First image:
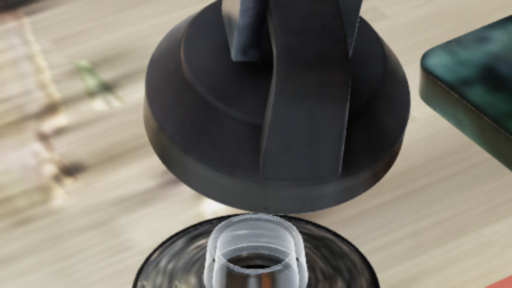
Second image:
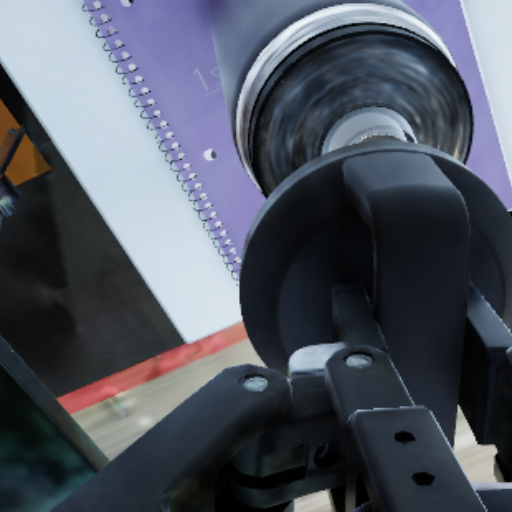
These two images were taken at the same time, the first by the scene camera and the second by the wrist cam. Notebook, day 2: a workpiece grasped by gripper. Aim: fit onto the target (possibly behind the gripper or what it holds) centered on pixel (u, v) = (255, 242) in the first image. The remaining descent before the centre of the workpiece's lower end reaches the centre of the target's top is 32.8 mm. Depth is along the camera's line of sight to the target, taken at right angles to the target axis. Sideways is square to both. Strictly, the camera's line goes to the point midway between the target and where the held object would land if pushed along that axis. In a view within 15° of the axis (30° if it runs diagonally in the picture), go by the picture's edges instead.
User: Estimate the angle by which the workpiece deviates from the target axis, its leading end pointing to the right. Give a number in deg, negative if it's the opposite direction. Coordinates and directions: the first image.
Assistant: -6
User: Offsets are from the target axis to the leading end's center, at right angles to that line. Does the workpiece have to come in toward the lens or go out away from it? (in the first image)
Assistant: in
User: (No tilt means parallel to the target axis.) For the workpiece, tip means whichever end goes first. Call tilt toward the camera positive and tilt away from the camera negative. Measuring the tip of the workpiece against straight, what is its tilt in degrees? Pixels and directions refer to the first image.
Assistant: -9°
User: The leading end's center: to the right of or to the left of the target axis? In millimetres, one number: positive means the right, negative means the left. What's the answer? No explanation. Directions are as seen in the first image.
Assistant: 5.7
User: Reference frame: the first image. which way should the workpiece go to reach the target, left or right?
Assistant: left
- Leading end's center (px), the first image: (274, 116)
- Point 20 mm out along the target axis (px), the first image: (254, 189)
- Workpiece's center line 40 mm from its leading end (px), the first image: (288, 14)
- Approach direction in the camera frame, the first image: [0.01, 0.80, 0.60]
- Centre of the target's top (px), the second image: (379, 169)
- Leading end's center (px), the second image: (374, 273)
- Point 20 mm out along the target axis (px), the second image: (396, 197)
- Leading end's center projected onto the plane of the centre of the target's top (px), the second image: (349, 219)
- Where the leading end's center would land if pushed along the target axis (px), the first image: (274, 203)
